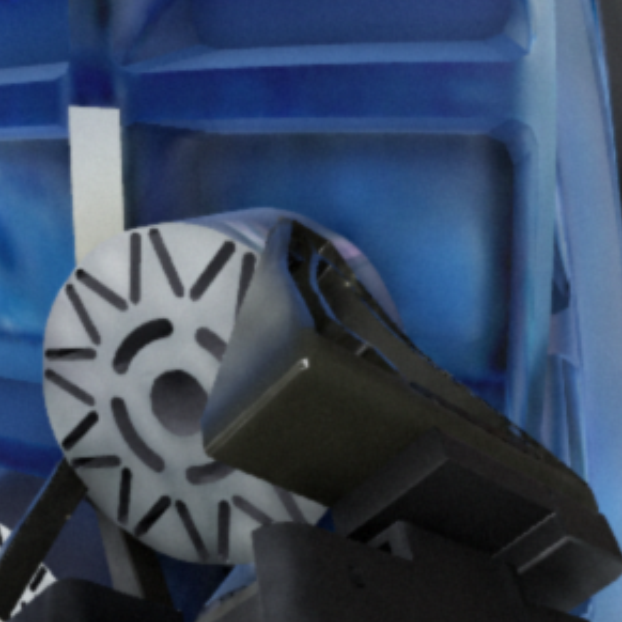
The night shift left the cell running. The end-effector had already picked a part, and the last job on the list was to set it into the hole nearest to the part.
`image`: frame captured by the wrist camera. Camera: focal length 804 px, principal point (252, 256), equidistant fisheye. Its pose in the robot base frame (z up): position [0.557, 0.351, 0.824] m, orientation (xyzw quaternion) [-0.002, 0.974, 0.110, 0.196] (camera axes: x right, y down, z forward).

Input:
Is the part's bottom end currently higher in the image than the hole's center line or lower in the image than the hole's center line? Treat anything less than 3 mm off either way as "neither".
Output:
lower
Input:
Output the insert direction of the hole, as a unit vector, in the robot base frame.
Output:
[0.00, 0.00, -1.00]
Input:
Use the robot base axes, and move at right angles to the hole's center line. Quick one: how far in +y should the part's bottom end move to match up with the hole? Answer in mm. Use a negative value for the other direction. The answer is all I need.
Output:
-9
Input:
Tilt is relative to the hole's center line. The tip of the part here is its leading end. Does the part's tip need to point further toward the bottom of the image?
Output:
No
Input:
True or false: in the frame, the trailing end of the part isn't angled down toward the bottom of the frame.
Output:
True
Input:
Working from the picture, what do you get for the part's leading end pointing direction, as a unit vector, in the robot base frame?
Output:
[-0.07, 0.09, -0.99]
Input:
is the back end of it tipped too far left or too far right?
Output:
left
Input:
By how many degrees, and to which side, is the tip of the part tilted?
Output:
4° to the right
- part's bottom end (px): (264, 357)
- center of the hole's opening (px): (315, 318)
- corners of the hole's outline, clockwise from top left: (116, 121), (539, 117), (517, 518), (143, 465)
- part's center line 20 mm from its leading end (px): (226, 378)
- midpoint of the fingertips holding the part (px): (187, 355)
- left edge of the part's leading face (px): (140, 336)
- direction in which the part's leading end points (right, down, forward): [0.45, -0.13, 0.89]
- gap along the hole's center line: 8 mm
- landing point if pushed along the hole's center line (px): (275, 347)
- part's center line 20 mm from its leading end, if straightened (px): (231, 385)
